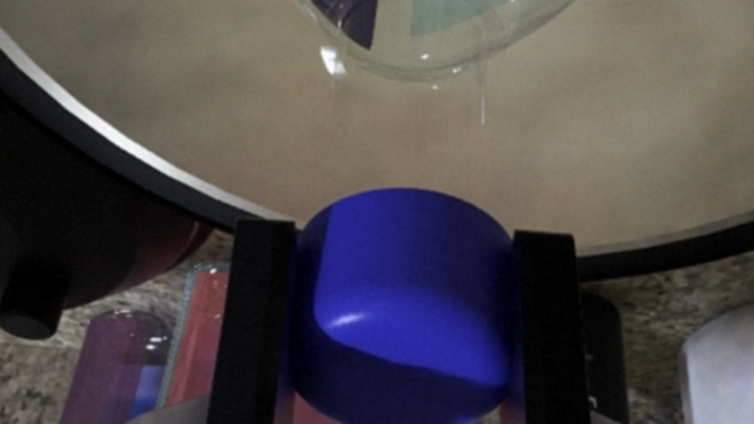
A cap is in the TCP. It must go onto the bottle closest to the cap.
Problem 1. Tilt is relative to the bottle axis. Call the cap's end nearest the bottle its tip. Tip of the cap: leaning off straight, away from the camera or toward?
Away
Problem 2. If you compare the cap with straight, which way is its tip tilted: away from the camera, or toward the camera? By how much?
Away from the camera, 8 degrees
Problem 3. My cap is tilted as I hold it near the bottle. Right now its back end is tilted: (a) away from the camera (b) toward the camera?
b
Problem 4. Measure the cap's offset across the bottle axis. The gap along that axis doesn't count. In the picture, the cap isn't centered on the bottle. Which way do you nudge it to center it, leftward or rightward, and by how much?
Leftward, 1.7 mm
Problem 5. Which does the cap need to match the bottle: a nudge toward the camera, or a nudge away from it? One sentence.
It needs a nudge away from the camera.
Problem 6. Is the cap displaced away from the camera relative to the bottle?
No
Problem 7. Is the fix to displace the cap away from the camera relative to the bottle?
Yes
